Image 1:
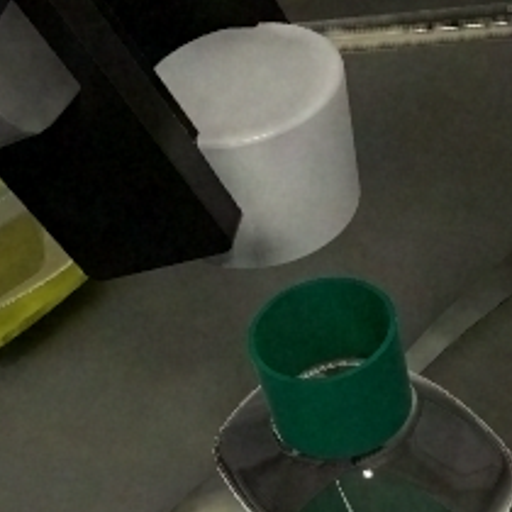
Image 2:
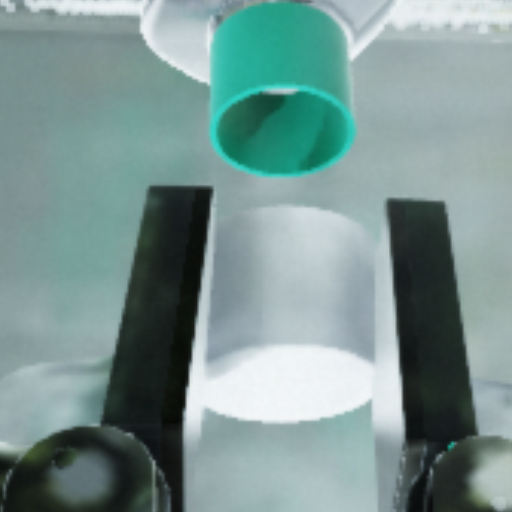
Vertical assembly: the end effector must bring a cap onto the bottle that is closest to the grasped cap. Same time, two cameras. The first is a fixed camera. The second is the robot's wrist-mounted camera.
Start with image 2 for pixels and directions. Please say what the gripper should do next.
Tilt the cap's tail end 4 degrees closer to the camera, pivoting on its leading end. Move the cap 3 mm farther from the camera. Then push it straight on.
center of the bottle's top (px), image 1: (320, 328)
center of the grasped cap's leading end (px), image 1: (262, 203)
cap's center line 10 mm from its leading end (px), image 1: (249, 137)
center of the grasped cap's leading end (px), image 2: (284, 254)
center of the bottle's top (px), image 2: (283, 133)
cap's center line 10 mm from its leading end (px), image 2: (285, 325)
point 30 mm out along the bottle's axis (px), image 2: (289, 320)
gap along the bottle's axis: 22 mm
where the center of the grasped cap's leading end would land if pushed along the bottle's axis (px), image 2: (280, 120)
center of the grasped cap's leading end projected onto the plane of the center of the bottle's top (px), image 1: (299, 330)
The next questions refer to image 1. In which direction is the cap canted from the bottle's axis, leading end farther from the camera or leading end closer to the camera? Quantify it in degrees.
2 degrees farther
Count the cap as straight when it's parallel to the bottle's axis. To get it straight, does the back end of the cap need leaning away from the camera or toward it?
Away from the camera
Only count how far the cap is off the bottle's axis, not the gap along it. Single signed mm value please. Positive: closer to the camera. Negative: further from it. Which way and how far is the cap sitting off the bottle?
-1
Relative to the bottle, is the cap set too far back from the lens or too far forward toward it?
Too far back from the lens, 1 mm.
